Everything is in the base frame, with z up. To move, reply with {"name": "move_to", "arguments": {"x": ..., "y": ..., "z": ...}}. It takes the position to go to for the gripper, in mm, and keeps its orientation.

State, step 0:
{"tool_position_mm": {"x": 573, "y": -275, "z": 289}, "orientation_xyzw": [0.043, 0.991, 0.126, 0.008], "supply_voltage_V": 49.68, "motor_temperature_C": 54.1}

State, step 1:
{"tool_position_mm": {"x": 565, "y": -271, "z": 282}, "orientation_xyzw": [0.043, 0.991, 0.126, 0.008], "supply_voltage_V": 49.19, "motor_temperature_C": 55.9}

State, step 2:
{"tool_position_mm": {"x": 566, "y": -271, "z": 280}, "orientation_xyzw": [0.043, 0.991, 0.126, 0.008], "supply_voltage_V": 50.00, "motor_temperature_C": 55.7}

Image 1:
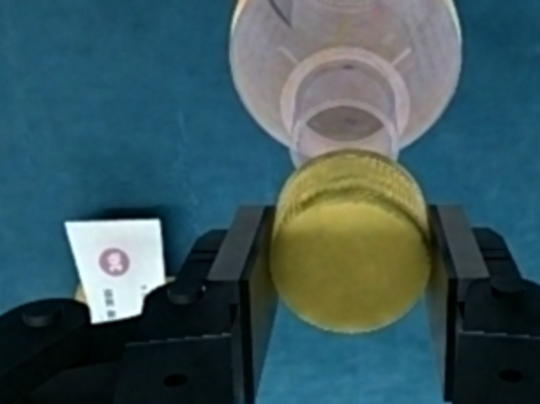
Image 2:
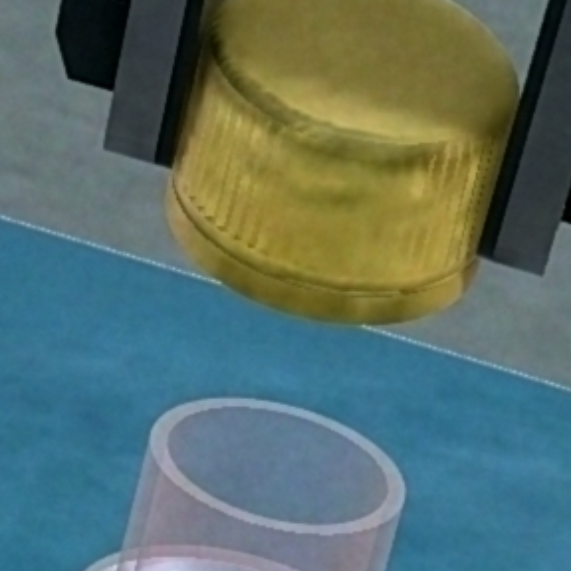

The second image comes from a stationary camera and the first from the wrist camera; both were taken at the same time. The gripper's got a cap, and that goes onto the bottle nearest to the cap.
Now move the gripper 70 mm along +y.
{"name": "move_to", "arguments": {"x": 566, "y": -201, "z": 280}}
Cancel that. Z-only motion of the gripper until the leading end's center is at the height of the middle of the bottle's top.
{"name": "move_to", "arguments": {"x": 566, "y": -271, "z": 255}}
